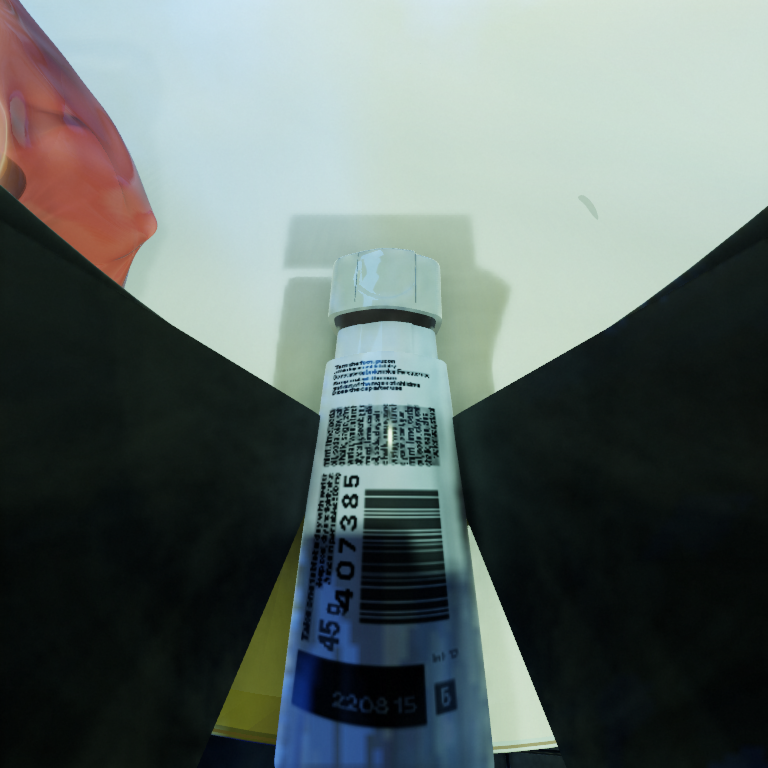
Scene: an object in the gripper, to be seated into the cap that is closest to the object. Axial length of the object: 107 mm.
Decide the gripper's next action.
Swing the object's rear end 11° away from the camera, pivoting on its leading end. Move the object 0.6 mm left and 3.5 mm toward the camera. Then slide it straight in.
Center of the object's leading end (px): [386, 341]
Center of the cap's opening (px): [385, 327]
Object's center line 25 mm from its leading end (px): [386, 396]
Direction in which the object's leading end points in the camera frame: [0.01, -0.89, 0.45]
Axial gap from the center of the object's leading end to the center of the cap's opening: 4.7 mm
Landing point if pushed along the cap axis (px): [386, 331]
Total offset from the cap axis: 3.6 mm
